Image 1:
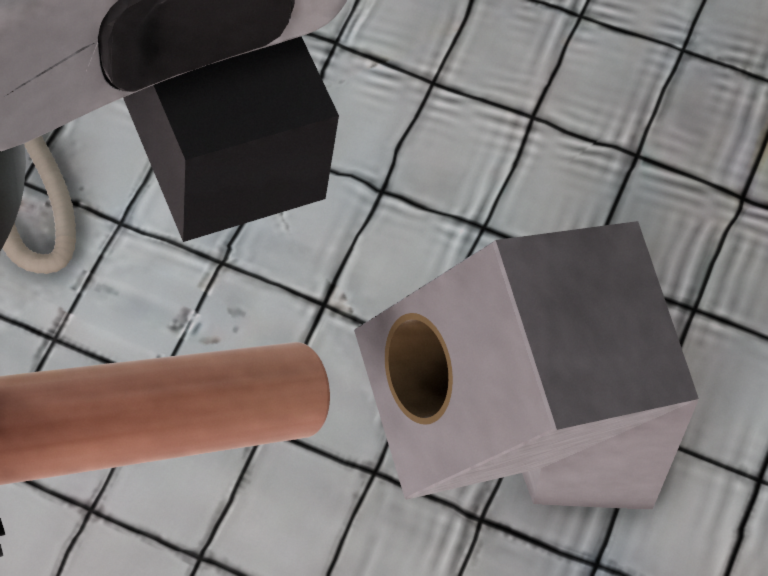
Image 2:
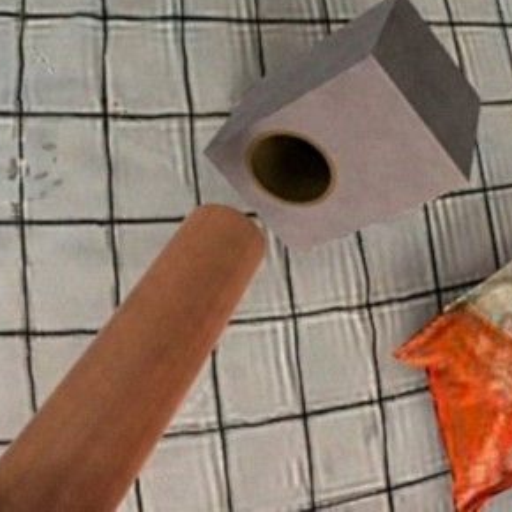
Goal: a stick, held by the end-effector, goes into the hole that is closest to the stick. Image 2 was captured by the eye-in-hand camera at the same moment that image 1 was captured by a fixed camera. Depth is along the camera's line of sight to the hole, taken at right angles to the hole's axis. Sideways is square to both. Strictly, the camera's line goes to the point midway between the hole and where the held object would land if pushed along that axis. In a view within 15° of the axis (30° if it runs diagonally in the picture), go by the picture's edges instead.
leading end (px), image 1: (304, 389)
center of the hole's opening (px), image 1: (417, 368)
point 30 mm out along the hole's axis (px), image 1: (328, 385)
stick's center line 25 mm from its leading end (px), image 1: (226, 399)
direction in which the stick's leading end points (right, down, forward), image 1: [0.79, -0.08, 0.60]
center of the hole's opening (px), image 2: (290, 169)
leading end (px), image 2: (226, 236)
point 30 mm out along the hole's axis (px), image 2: (256, 229)
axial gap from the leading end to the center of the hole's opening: 30.9 mm
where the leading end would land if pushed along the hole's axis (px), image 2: (262, 176)
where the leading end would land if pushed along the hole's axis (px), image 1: (395, 372)
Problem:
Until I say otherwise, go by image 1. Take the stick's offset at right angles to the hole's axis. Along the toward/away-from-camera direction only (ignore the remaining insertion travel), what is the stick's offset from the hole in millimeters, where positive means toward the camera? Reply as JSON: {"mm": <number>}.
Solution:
{"mm": -10.8}
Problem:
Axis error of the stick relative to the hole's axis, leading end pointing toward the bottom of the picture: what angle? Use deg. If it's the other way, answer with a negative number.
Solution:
2
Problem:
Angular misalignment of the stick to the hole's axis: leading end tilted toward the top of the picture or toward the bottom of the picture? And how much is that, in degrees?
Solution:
2 degrees down
